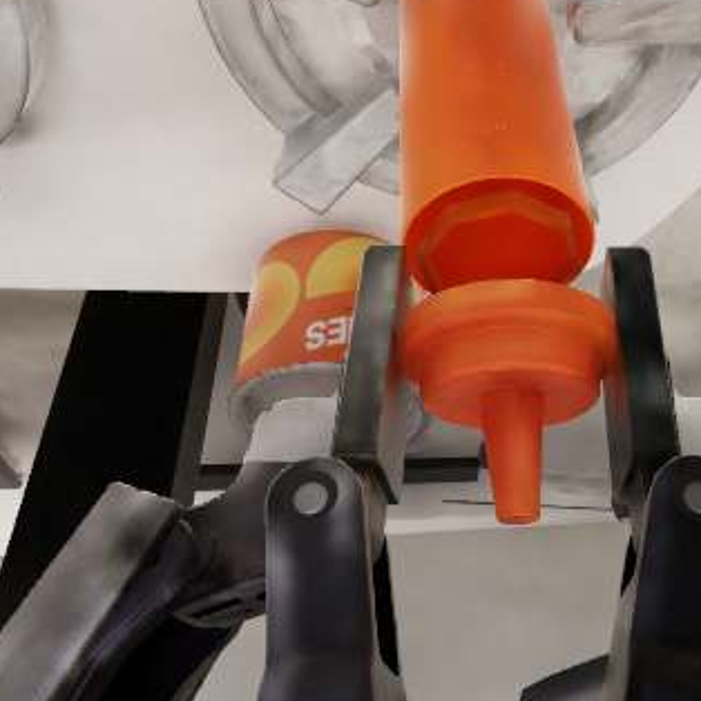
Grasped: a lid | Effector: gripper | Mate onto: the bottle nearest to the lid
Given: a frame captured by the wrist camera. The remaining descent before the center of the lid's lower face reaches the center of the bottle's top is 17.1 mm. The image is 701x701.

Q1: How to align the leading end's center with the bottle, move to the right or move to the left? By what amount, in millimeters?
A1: 0 mm

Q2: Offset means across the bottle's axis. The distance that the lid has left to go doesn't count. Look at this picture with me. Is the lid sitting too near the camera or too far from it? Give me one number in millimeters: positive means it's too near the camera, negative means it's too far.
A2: +3 mm

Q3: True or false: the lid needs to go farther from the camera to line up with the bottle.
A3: True

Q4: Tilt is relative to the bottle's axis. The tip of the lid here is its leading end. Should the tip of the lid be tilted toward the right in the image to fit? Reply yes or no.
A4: no

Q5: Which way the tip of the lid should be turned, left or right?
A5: It should be turned to the left.

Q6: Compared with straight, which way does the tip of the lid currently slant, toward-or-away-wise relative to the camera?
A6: Toward the camera
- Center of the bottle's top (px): (500, 267)
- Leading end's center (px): (509, 332)
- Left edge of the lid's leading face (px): (399, 335)
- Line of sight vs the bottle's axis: 48°
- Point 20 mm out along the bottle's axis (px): (508, 359)
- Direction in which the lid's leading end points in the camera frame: [-0.02, -0.92, 0.40]
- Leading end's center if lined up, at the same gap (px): (507, 344)
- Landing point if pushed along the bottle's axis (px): (502, 254)
